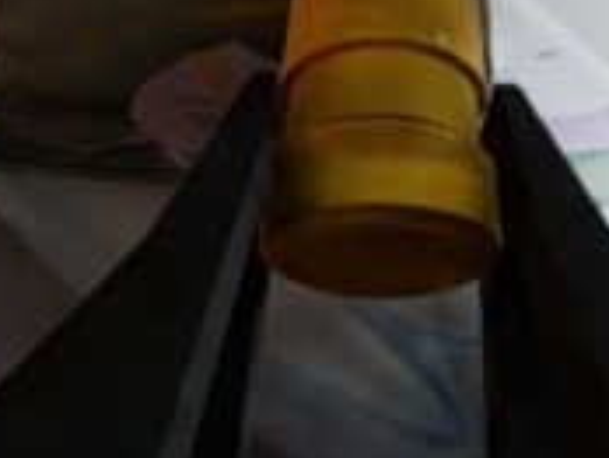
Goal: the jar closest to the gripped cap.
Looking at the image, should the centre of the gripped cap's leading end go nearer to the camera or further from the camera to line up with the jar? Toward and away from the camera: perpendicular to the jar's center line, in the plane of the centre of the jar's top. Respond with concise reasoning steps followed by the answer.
Leading end at (381, 181), jar at (382, 169)
Gap along the axis ≈ 0.5 mm
Pushed straight on, it lands at (381, 177)
Its miss has a component of 8.7 px further from the camera
Scale that way ≈ 3.96 px/mm
Offset = 8.7 / 3.96 = 2.2 mm
Answer: nearer
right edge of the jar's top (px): (481, 169)
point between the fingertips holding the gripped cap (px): (384, 105)
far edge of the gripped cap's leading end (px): (380, 230)
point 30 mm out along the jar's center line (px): (378, 403)
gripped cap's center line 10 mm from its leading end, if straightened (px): (380, 251)
